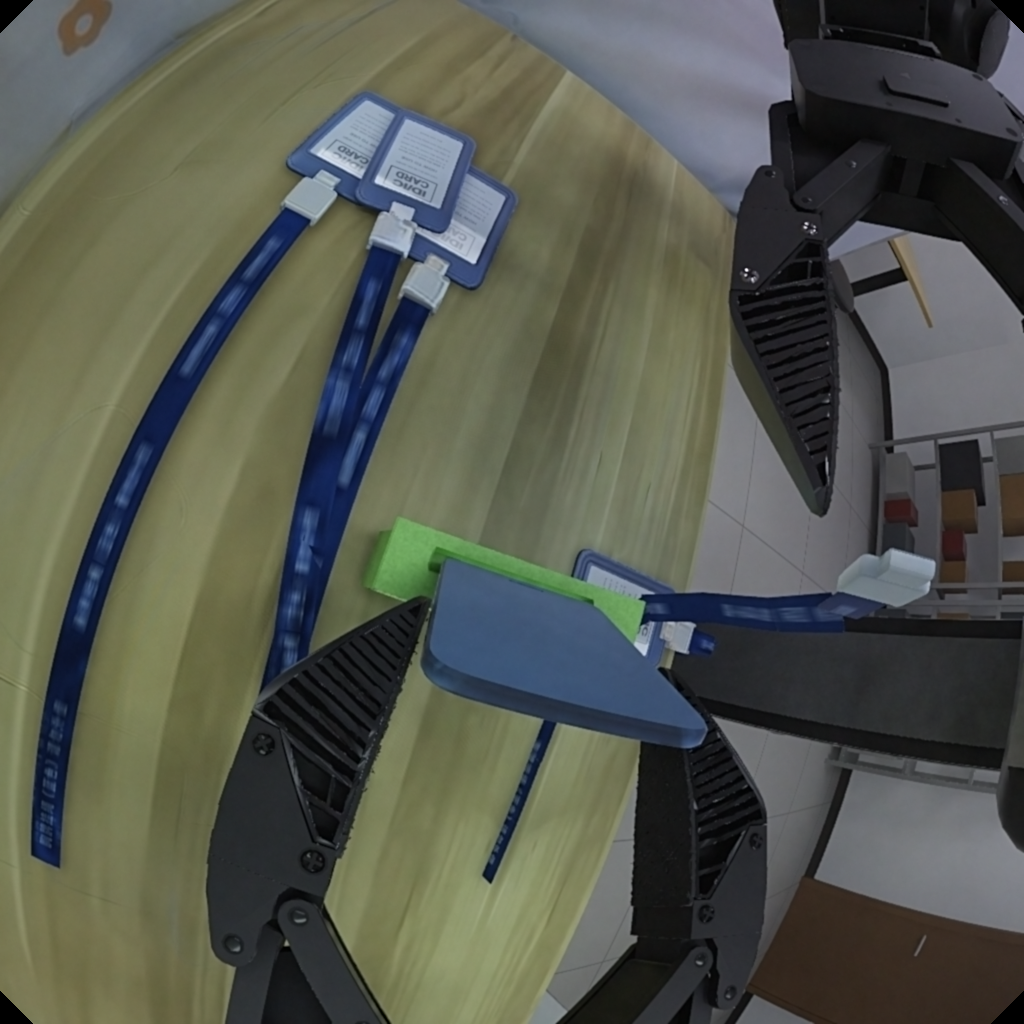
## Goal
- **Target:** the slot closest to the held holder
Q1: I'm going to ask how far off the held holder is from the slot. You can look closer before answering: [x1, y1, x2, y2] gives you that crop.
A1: [300, 310, 730, 740]
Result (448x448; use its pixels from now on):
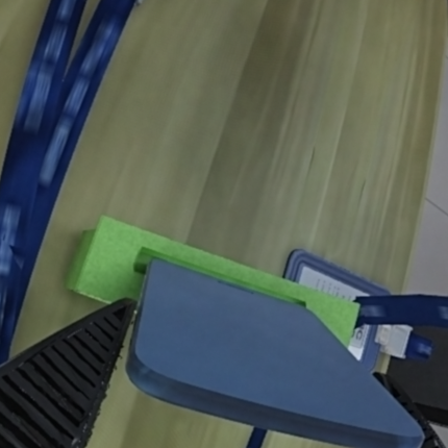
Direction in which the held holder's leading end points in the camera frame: [-0.10, -0.09, 0.99]
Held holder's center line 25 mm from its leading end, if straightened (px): (246, 284)
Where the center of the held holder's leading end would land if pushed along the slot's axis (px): (228, 288)
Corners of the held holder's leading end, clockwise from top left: (161, 258), (301, 304), (296, 315), (157, 270)
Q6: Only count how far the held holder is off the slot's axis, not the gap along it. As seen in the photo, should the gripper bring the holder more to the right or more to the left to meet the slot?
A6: It should bring it more to the left.
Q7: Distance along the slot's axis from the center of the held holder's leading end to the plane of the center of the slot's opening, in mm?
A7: Hard to tell from nearly end-on: about 0 to 13 mm. A side view would settle it.
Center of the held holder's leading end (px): (230, 288)
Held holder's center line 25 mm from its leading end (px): (239, 305)
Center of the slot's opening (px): (222, 287)
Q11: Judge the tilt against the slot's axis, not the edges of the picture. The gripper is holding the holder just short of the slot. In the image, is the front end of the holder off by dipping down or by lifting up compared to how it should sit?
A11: up
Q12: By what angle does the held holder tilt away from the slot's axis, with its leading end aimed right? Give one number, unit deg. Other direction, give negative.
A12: 6
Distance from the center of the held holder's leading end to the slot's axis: 3 mm
